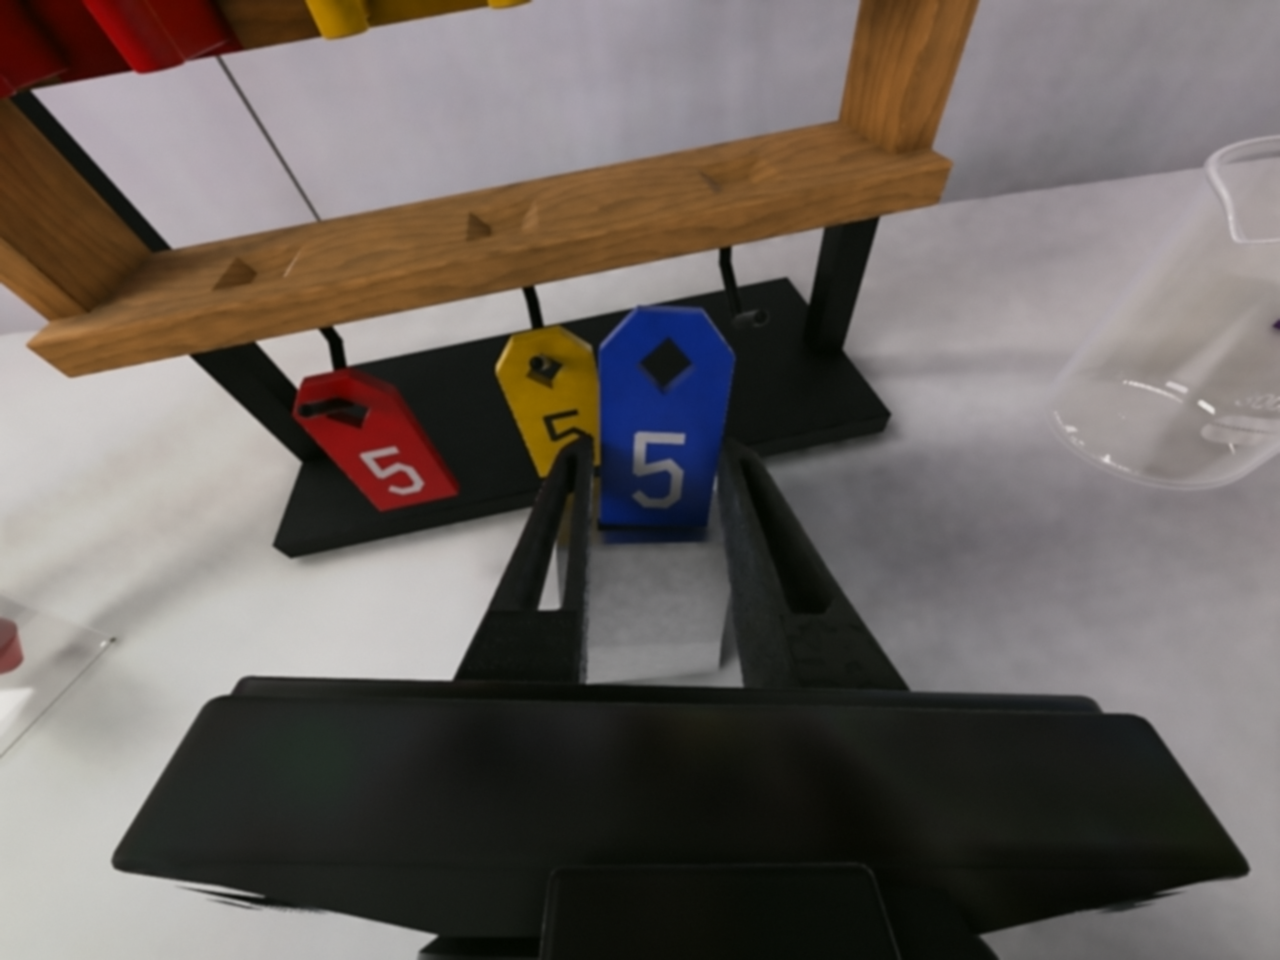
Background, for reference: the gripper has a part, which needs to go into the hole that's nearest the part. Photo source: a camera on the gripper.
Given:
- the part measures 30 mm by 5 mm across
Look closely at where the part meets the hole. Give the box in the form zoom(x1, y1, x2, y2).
zoom(460, 220, 800, 560)
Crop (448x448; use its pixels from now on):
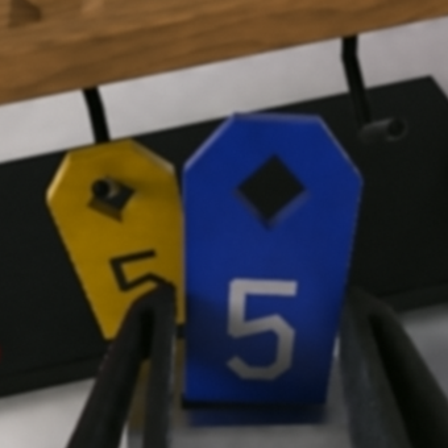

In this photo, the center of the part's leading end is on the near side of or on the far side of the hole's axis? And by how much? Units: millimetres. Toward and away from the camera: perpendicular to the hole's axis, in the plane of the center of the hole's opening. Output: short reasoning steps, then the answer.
Leading end at (255, 395), hole at (252, 399)
Gap along the axis ≈ 0.8 mm
Pushed straight in, it lands at (255, 399)
Its miss has a component of 1.0 px to the far side
Scale that way ≈ 2.68 px/mm
Offset = 1.0 / 2.68 = 0.4 mm
Answer: far side, 0.4 mm

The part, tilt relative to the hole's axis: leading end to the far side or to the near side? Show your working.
Leading end at (255, 395)
50 mm back along its center line: (273, 166)
If it were straight, that would be at (269, 159)
The difference has a component of 5.2 px to the near side
At about 1.42 px/mm, that's 5.2 / 1.42 = 3.7 mm
Its rear end leans asin(3.7 / 50) = 4° that way, so its leading end points to the far side
Answer: far side

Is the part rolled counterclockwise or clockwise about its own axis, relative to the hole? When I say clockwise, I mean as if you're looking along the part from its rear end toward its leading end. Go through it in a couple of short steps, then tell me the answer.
Across its leading end, its midline runs from (185, 393) to (324, 398)
Matched to the hole, that would run from (185, 396) to (324, 394)
So it's rolled about 5° clockwise
Answer: clockwise

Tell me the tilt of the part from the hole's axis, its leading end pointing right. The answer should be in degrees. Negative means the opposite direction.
-1

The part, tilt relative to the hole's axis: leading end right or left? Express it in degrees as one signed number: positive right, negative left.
-1

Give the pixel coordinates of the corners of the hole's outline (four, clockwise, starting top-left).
(180, 392), (321, 390), (327, 407), (180, 409)

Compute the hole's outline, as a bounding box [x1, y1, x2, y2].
[180, 390, 327, 409]

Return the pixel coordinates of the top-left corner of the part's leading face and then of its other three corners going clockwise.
(186, 385), (323, 391), (326, 405), (184, 400)

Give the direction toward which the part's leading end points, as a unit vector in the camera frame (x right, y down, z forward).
[-0.04, 0.83, 0.56]

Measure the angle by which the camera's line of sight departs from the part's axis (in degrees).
51°
